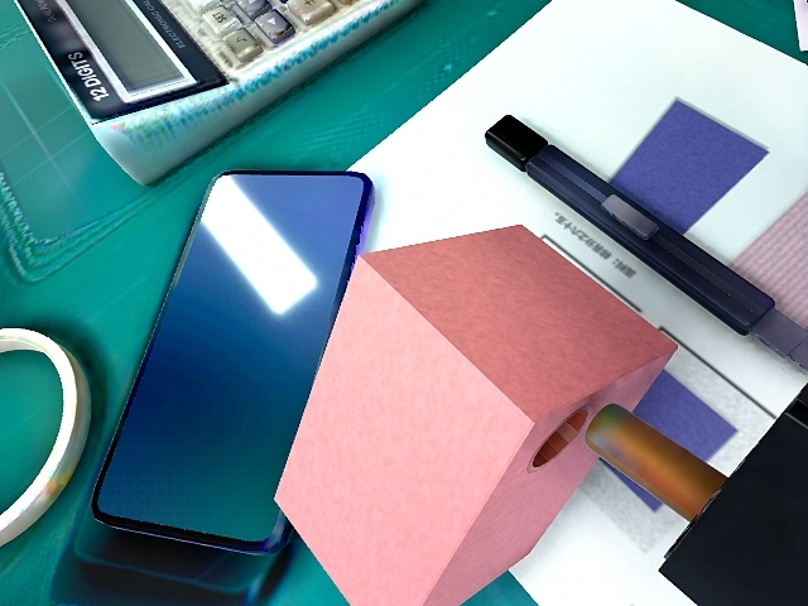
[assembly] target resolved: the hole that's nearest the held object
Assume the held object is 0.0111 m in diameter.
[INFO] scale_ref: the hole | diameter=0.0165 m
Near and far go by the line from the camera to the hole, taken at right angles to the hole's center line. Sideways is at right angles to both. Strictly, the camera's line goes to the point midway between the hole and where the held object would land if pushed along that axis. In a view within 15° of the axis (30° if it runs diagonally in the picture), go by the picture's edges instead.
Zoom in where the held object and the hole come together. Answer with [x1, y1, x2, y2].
[480, 330, 710, 560]
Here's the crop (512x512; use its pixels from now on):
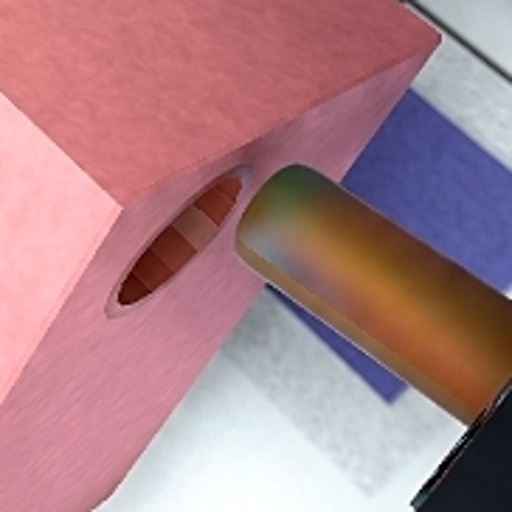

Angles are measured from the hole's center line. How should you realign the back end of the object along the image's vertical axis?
Tilt it down

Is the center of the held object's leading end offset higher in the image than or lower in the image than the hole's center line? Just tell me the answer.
higher

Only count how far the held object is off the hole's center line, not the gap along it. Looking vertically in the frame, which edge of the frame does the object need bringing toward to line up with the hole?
The bottom edge

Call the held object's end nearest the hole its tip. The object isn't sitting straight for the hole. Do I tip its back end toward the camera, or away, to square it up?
Away
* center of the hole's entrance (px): (180, 242)
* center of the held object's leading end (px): (262, 205)
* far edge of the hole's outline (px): (195, 254)
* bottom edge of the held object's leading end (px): (227, 251)
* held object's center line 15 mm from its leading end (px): (402, 302)
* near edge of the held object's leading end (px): (249, 192)
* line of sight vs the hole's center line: 77.3 degrees
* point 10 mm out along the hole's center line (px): (260, 318)
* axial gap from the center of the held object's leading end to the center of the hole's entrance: 0.3 cm
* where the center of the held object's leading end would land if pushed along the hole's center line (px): (238, 182)
